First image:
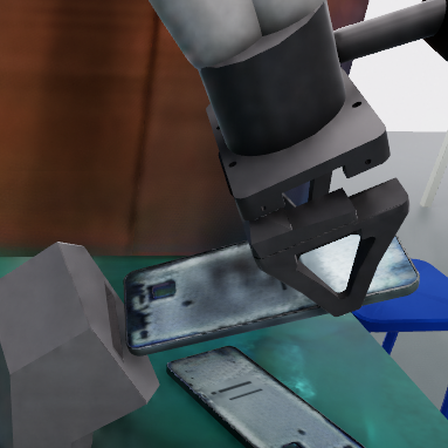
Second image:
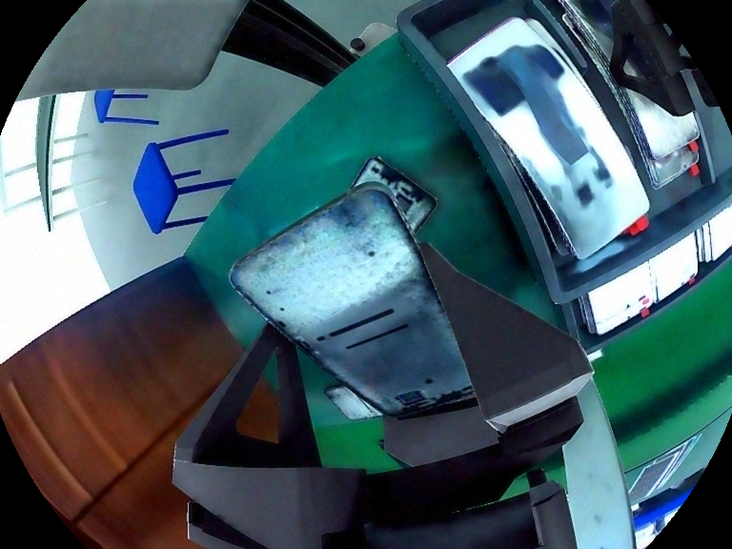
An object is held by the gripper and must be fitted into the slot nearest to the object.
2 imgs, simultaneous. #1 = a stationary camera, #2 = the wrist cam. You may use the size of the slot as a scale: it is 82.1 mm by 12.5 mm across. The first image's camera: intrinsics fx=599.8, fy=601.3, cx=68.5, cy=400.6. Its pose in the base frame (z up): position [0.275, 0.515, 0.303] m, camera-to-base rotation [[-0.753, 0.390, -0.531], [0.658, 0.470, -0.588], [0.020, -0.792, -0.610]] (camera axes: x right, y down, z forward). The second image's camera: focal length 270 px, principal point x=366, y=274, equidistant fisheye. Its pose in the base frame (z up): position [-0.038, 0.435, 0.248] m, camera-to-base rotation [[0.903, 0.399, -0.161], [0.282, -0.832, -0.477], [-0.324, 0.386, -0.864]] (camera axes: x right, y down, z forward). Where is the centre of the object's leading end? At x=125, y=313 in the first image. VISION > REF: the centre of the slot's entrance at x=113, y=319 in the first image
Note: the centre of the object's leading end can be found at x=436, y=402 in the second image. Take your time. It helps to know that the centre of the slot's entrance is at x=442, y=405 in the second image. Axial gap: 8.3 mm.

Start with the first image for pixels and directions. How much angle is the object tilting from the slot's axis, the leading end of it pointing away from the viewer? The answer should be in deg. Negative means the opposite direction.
-1

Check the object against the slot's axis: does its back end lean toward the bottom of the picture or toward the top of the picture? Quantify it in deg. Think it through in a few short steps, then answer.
Leading end at x=125, y=313
50 mm back along its center line: x=203, y=294
If it were straight, that would be at x=195, y=274
The difference has a component of 21.8 px toward the bottom of the picture
At about 1.61 px/mm, that's 21.8 / 1.61 = 13.5 mm
Its back end leans asin(13.5 / 50) = 16° that way, so its leading end points toward the top of the picture
=> 16° down

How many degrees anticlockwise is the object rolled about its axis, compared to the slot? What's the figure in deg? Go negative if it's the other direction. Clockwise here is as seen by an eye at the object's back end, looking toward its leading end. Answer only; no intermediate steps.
9

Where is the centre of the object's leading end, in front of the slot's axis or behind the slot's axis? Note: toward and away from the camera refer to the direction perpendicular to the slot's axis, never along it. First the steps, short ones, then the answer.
The first image: leading end at x=125, y=313, slot at x=113, y=319
The second image: leading end at x=436, y=402, slot at x=442, y=405
Let g be the gap along the axis, d the offset away from the first image's camera, and s the offset downward in the first image
s ≈ 1.1 mm
In the first image it looks 8.6 mm out along the axis: 0.98 g + 0.21 d = 8.6
In the second image it looks 5.1 mm out along the axis: 0.38 g + 0.92 d - 0.12 s = 5.1
Solving: g = 8.3 mm, d = 2.3 mm
=> behind
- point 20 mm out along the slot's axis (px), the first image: x=140, y=303
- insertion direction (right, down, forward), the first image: [-0.83, 0.45, 0.33]
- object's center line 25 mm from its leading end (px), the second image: x=425, y=390
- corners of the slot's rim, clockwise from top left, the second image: x=396, y=406, x=492, y=385, x=495, y=401, x=397, y=420
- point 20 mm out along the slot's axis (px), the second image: x=431, y=403
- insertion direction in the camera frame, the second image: [0.60, 0.47, 0.65]
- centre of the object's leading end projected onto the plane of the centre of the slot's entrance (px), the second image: x=440, y=403
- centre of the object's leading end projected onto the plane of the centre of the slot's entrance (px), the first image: x=114, y=320

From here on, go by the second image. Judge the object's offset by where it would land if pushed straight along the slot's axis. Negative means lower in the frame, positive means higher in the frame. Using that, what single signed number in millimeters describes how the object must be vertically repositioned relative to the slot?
-1.4 mm
